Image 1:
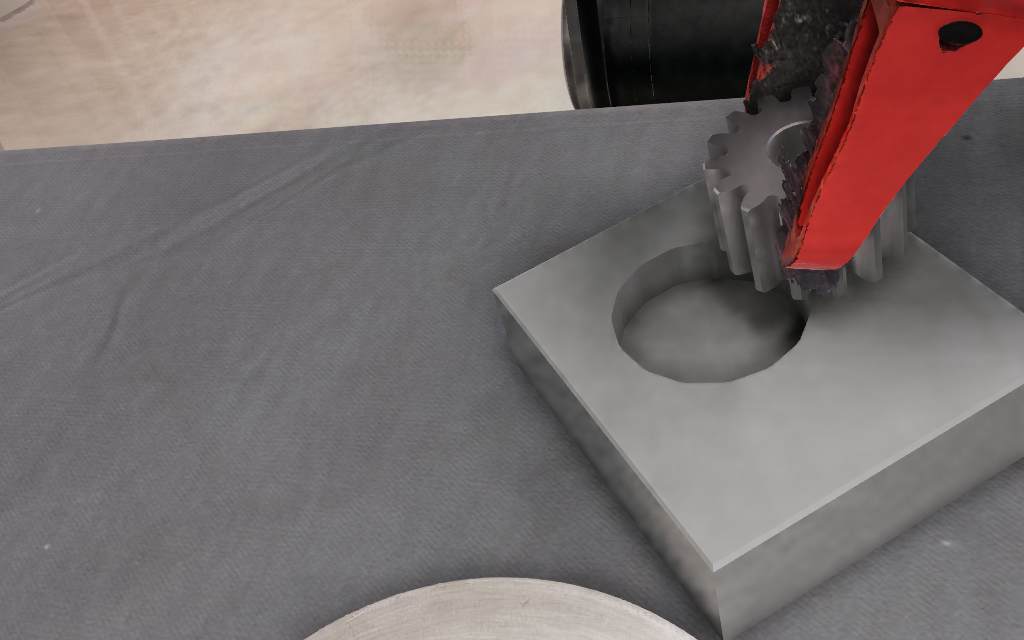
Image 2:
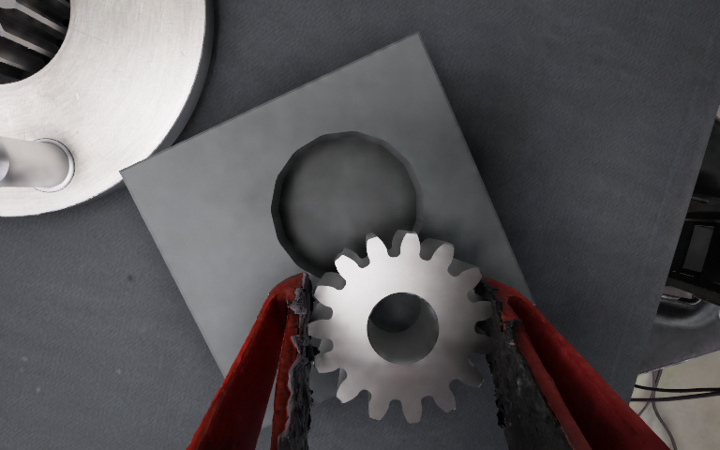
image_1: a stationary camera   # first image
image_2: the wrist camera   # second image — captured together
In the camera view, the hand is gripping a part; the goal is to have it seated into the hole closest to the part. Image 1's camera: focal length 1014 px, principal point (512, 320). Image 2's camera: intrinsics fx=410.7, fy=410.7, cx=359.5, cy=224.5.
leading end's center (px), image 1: (814, 230)
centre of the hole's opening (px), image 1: (708, 308)
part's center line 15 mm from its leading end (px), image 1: (808, 181)
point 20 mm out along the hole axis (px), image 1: (701, 243)
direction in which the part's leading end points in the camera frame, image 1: [0.30, 0.64, 0.71]
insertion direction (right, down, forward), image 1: [0.22, 0.68, 0.70]
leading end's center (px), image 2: (393, 305)
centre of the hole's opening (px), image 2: (347, 208)
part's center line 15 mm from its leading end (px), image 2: (398, 317)
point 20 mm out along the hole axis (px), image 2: (347, 212)
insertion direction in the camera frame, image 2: [-0.02, -0.09, 1.00]
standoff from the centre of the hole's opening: 5.4 mm
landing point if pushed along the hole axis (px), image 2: (391, 300)
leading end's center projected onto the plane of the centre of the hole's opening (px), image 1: (814, 247)

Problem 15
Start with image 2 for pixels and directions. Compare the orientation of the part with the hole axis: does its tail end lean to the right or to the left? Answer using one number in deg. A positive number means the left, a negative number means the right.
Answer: 1

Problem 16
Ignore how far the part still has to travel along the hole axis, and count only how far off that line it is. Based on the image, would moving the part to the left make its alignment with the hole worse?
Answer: No

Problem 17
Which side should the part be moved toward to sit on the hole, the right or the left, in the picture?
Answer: left

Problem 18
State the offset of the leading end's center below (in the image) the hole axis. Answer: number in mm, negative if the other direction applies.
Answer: 26.8

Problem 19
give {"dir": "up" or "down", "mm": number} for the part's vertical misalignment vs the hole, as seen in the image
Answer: {"dir": "down", "mm": 26.8}

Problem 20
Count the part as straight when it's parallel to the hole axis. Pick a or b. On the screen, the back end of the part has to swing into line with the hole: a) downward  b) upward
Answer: a

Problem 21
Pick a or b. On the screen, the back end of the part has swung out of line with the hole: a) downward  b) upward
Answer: b
